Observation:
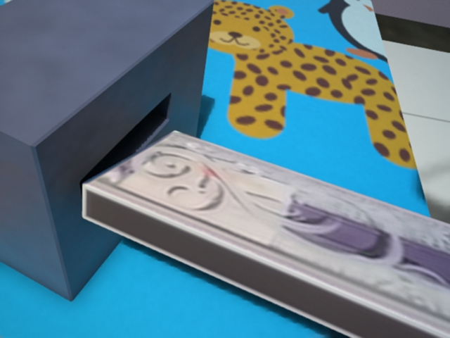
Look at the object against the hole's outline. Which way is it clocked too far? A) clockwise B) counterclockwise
A

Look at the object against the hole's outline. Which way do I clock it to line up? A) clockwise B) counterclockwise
B

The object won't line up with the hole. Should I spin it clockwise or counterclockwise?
Spin it 18° counterclockwise.

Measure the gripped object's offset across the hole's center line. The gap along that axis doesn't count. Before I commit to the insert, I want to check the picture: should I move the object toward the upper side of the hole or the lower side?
Move it toward the upper side in the picture.

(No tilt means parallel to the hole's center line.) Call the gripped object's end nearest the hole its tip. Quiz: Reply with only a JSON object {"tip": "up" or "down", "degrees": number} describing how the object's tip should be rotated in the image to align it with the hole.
{"tip": "up", "degrees": 4}

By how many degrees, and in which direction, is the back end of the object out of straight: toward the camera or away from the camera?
6°, toward the camera

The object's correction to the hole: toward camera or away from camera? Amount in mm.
Away from camera, 4.6 mm.
